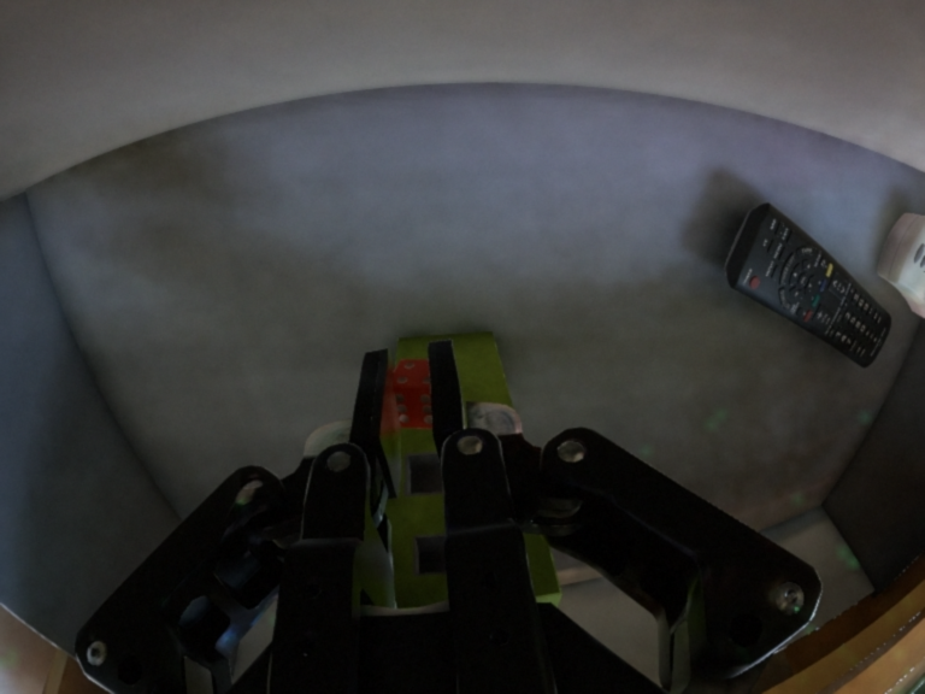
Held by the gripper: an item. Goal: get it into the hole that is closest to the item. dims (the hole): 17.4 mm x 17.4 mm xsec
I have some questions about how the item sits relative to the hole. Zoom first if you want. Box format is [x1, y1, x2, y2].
[330, 320, 560, 550]
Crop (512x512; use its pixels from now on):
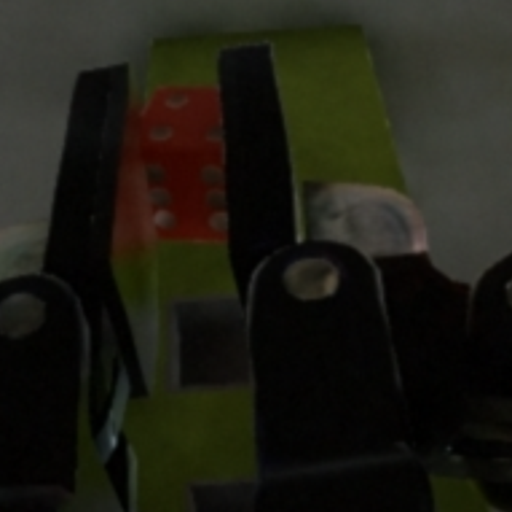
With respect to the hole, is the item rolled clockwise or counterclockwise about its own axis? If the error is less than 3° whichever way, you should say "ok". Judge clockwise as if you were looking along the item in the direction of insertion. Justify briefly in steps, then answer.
Across its leading end, its midline runs from [159, 205] to [265, 209]
Matched to the hole, that would run from [157, 214] to [266, 201]
So it's rolled about 14° clockwise
So: clockwise
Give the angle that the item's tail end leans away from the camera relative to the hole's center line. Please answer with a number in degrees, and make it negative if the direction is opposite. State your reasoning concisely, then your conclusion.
Leading end at [211, 207]
10 mm back along its center line: [199, 146]
If it were straight, that would be at [204, 147]
The difference has a component of 2.0 px away from the camera
At about 4.73 px/mm, that's 2.0 / 4.73 = 0.4 mm
Its tail end leans asin(0.4 / 10) = 2° that way, so its leading end points towards the camera
So: 2
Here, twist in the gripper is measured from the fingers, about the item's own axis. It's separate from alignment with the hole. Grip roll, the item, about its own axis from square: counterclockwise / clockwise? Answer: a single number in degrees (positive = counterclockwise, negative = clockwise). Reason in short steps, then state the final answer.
Across its leading end, its midline runs from [159, 205] to [265, 209]
Square in the fingers, that would run from [157, 214] to [266, 200]
So it's rolled about 15° clockwise
So: -15
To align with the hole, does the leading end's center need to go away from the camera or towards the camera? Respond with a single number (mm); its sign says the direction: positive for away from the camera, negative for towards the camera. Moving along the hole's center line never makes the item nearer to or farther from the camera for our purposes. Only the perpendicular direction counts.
0.3
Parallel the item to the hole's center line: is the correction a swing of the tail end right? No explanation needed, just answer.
yes
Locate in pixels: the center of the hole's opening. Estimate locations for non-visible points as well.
[229, 339]
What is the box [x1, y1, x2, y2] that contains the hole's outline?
[172, 294, 291, 387]
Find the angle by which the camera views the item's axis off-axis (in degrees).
52
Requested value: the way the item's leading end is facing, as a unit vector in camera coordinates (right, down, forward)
[0.10, 0.86, 0.50]
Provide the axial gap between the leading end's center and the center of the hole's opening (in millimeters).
26.8
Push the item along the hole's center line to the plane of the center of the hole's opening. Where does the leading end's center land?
[227, 341]
